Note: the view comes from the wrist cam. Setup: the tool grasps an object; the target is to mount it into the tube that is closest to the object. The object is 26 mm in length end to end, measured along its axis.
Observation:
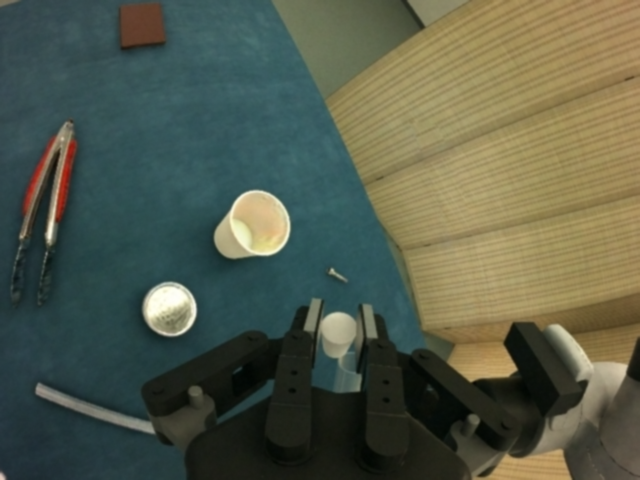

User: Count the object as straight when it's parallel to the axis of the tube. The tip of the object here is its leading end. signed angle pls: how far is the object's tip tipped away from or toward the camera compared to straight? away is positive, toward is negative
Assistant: +22°

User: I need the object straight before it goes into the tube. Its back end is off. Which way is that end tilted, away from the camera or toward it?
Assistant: Toward the camera.

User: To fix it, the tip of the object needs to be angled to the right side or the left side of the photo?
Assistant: It needs to be angled to the right side.

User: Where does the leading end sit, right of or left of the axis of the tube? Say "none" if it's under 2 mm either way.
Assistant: left

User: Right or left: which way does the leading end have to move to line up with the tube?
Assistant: right

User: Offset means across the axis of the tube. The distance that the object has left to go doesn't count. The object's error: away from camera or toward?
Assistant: Toward the camera.
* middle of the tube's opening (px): [353, 361]
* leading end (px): [335, 347]
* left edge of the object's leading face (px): [323, 345]
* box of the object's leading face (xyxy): [323, 337, 347, 358]
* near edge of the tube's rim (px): [351, 371]
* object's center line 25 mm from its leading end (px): [339, 328]
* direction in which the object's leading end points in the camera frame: [-0.05, 0.72, 0.69]
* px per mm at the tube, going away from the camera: 1.0
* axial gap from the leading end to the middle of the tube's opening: 16.7 mm
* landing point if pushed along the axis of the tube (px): [332, 366]
